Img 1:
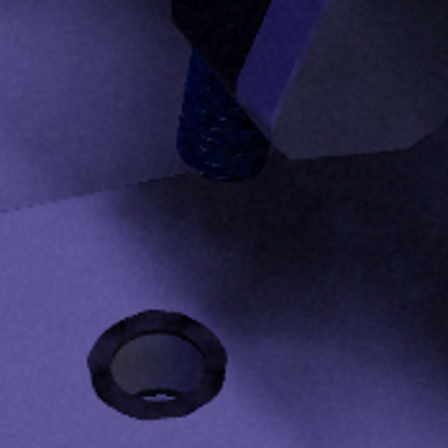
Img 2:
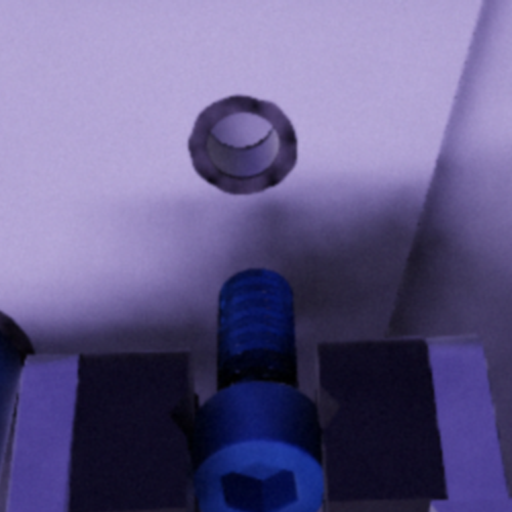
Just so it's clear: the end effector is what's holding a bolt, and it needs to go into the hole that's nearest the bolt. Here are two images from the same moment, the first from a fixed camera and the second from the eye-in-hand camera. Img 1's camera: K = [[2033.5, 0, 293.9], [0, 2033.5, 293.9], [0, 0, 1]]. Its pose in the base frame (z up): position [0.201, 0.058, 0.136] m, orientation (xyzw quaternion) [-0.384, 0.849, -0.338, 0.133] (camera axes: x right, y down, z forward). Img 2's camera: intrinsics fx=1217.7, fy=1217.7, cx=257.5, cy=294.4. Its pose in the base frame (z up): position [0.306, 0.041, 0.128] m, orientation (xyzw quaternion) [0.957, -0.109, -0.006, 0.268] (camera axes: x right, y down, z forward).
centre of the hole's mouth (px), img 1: [157, 364]
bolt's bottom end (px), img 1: [221, 153]
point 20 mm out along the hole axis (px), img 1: [154, 212]
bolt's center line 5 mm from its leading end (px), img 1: [229, 109]
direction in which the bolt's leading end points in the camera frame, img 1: [-0.17, 0.69, 0.70]
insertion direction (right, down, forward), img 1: [-0.03, 0.68, 0.74]
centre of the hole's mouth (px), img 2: [243, 146]
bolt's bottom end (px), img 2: [255, 294]
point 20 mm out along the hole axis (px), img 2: [250, 223]
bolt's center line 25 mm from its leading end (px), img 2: [259, 465]
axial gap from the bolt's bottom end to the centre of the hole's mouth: 2.37 cm
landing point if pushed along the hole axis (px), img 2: [246, 196]
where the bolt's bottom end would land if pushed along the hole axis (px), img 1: [219, 336]

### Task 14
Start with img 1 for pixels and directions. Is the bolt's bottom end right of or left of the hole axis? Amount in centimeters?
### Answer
right, 0.58 cm

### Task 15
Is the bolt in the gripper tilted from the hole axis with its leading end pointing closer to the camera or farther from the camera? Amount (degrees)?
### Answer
closer, 2°

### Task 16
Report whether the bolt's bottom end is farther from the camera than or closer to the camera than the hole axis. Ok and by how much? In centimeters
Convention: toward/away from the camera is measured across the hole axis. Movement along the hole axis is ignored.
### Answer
farther, 0.35 cm

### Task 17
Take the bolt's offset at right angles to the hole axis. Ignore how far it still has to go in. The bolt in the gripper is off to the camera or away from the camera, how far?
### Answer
Away from the camera, 3.5 mm.
